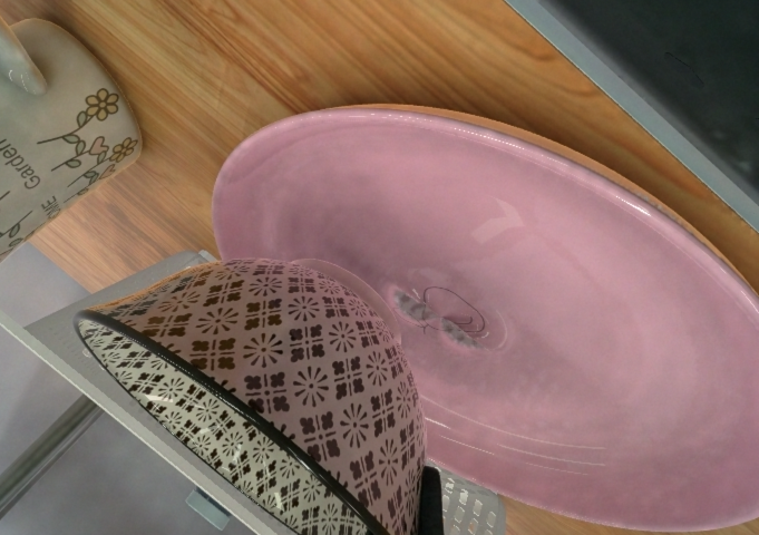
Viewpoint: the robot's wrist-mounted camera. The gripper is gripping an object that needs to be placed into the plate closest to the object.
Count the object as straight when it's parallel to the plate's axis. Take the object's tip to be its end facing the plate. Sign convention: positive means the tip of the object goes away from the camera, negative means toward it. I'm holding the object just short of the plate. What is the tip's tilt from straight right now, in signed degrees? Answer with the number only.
3

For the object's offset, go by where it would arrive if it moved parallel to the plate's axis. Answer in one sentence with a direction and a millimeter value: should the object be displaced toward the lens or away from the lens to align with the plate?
It should be displaced 7.1 mm away from the lens.

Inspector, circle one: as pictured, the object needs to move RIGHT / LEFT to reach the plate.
Right
